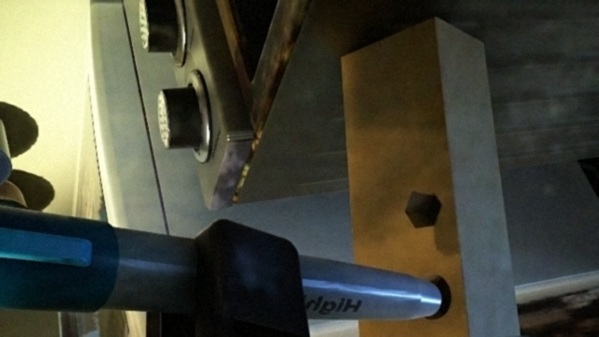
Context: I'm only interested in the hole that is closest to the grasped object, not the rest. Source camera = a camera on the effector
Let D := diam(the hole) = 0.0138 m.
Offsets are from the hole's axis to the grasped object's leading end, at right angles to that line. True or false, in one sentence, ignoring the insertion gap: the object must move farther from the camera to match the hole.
True, it must move farther from the camera.
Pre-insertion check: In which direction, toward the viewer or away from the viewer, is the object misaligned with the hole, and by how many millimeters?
Toward the viewer, 7.2 mm
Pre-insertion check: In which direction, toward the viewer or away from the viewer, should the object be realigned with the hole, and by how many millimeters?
Away from the viewer, 7.2 mm
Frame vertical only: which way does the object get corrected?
Toward the top
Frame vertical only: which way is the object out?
Toward the bottom
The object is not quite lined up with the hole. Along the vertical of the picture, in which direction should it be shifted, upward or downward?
Upward
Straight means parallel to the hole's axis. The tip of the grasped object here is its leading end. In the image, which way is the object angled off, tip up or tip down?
Tip down
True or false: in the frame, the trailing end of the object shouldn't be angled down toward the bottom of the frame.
False
